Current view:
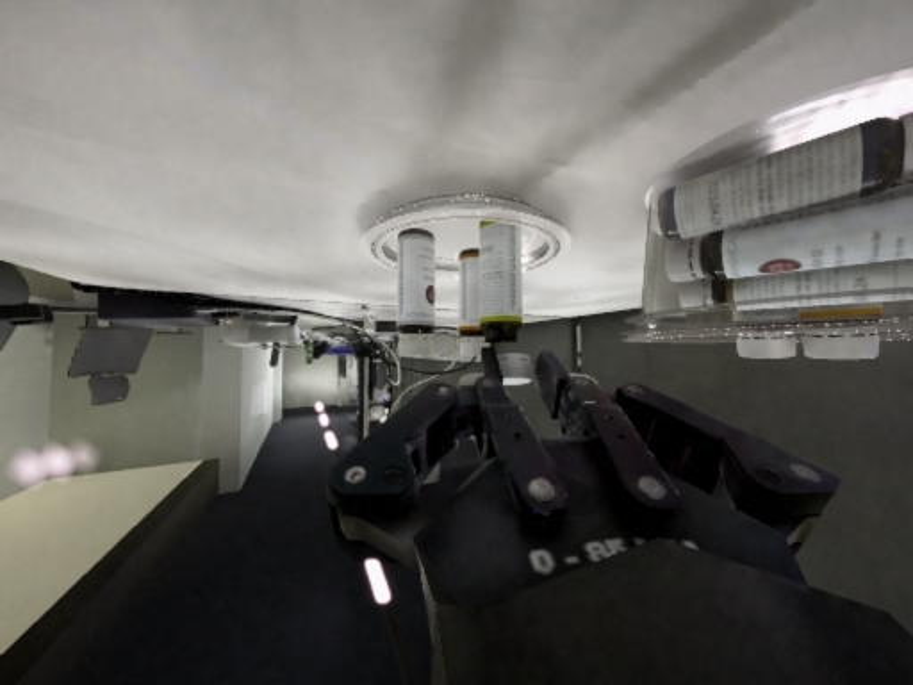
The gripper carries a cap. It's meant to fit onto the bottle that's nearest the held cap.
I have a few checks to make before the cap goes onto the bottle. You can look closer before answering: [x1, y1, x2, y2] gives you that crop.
[420, 270, 600, 450]
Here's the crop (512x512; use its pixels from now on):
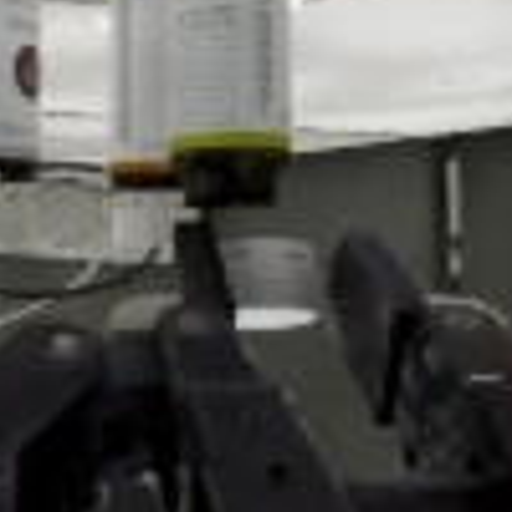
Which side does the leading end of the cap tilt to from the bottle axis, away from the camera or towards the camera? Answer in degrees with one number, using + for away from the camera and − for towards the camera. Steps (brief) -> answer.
If it were straight, the cap would be seen about 91° from end-on
It's seen about 75° from end-on
Its rear end leans 91 - 75 = 16° towards the camera, so its leading end points away from the camera
=> +16
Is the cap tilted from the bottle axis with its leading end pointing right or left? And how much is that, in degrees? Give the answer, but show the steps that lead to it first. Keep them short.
Leading end at [260, 252]
10 mm back along its center line: [262, 301]
If it were straight, that would be at [260, 302]
The difference has a component of 1.9 px right
At about 5.19 px/mm, that's 1.9 / 5.19 = 0.4 mm
Its rear end leans asin(0.4 / 10) = 2° that way, so its leading end points left
=> Left, 2°
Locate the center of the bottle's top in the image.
[229, 207]
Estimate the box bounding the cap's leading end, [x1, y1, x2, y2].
[207, 237, 313, 264]
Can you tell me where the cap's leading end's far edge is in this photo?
[260, 264]
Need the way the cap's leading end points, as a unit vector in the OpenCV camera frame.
[0.01, -0.95, 0.31]
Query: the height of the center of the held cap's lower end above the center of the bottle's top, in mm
8.9 mm
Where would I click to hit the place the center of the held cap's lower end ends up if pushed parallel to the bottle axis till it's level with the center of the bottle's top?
[260, 207]
